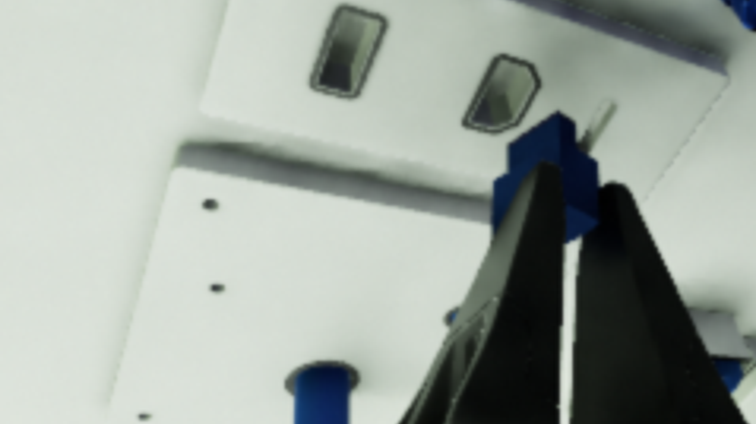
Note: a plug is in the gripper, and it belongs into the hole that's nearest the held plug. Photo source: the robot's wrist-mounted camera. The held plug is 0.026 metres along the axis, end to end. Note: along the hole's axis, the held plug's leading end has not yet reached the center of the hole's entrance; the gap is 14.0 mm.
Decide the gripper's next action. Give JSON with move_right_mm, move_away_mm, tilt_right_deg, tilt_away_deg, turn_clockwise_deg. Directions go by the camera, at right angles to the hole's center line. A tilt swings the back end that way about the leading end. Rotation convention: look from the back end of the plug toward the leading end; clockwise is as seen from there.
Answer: {"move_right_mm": -6.6, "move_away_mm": -3.0, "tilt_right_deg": 12, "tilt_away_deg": -9, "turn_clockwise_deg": 0}
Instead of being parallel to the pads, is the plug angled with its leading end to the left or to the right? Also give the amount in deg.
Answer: Can't tell exactly from this view: somewhere between 18.0° left and 10.0° right. I'd look again from closer, or from another side.
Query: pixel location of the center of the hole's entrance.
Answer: (503, 96)
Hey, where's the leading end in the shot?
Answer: (544, 135)
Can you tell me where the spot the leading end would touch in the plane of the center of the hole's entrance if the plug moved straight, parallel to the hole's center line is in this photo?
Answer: (533, 99)
